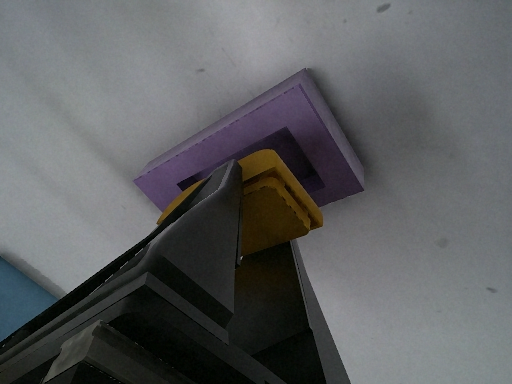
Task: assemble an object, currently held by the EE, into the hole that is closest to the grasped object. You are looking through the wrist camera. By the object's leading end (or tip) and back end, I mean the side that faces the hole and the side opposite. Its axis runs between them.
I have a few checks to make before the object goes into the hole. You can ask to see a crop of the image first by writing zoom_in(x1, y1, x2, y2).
zoom_in(100, 40, 380, 320)
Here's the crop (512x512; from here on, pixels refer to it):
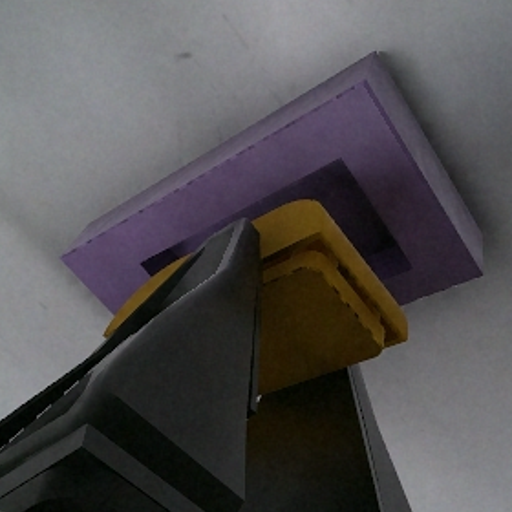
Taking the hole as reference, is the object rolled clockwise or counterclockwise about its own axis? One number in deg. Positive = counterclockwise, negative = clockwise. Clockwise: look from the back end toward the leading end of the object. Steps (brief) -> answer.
Across its leading end, its midline runs from x=222, y=236 to x=302, y=325
Matched to the hole, that would run from x=223, y=235 to x=300, y=325
So it's rolled about 1° counterclockwise
=> 1
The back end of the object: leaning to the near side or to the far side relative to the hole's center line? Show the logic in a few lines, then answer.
If it were straight, the object would be seen about 40° from end-on
It's seen about 43° from end-on
Its back end leans 43 - 40 = 3° to the far side, so its leading end points to the near side
=> far side
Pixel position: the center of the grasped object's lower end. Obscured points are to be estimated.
x=264, y=282
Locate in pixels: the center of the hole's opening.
x=268, y=265
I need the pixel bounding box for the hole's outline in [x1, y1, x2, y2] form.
[139, 157, 413, 347]
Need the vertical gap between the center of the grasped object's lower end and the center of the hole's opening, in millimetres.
8.7 mm
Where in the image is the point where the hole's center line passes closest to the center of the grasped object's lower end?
x=260, y=286
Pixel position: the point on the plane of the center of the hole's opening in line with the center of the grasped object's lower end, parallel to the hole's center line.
x=272, y=262
